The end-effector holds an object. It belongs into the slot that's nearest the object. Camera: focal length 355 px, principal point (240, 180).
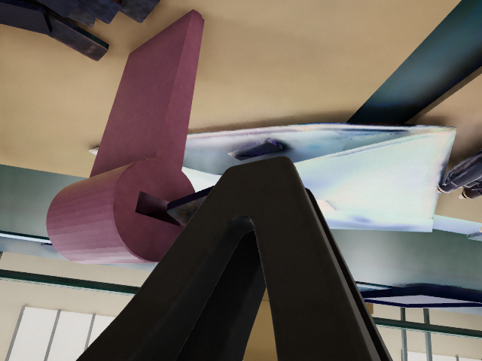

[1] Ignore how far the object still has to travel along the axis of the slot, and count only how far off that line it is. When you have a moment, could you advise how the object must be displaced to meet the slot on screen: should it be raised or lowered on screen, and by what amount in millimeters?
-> Raised, 2.7 mm
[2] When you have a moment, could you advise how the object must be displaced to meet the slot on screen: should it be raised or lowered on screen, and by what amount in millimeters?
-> Raised, 2.7 mm
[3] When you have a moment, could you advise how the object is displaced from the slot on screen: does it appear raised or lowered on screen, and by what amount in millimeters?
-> Lowered, 2.7 mm
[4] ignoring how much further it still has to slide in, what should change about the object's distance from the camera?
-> make it closer
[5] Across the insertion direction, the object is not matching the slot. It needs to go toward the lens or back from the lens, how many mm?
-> Toward the lens, 2.5 mm.
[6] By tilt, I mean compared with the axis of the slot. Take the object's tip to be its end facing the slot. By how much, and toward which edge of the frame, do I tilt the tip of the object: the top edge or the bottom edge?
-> 10° toward the top edge
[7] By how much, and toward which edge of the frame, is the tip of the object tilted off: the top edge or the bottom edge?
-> 10° toward the bottom edge
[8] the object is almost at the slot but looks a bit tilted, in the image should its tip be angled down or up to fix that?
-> its tip should be angled up.
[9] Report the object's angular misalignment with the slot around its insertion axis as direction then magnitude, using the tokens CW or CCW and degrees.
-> CW 11
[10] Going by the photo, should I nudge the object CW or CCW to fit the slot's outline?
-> Nudge it 11° CCW.
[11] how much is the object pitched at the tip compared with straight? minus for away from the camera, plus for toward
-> +19°
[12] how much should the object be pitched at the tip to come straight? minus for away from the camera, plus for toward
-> -19°
